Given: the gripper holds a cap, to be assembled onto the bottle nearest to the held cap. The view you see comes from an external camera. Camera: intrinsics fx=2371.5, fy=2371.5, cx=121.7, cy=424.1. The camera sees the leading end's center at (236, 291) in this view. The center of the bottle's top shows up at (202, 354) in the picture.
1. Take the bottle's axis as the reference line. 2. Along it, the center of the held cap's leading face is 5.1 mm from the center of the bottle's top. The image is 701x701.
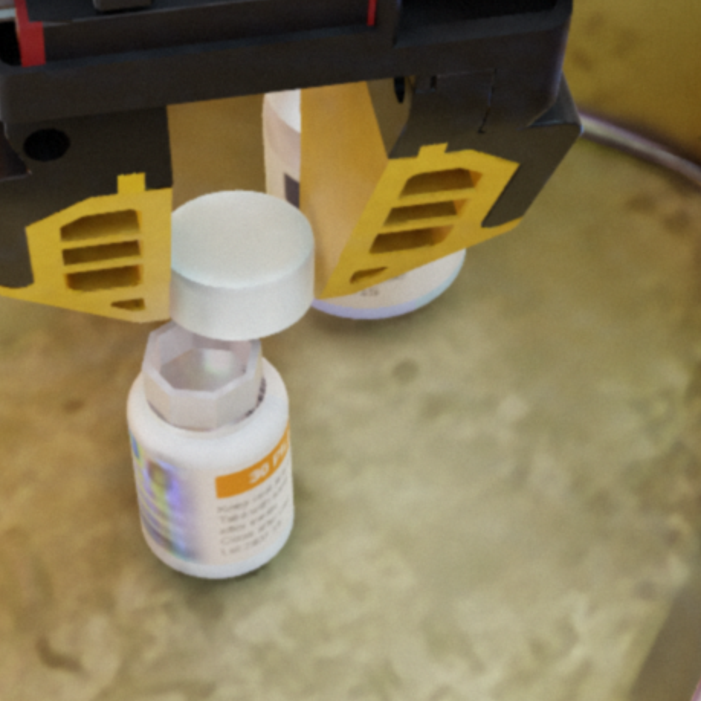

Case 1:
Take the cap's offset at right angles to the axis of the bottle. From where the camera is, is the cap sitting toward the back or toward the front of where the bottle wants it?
back

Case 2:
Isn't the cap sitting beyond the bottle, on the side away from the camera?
Yes

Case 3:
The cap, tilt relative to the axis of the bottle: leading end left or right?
Left

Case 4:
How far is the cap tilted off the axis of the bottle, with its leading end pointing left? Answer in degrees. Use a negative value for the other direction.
2

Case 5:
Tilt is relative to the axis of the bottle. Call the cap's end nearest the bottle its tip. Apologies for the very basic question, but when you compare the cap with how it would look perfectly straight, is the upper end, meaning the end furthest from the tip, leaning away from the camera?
Yes
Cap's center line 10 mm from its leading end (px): (235, 241)
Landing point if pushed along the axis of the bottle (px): (238, 314)
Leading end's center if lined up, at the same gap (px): (200, 332)
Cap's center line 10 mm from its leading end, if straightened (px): (233, 246)
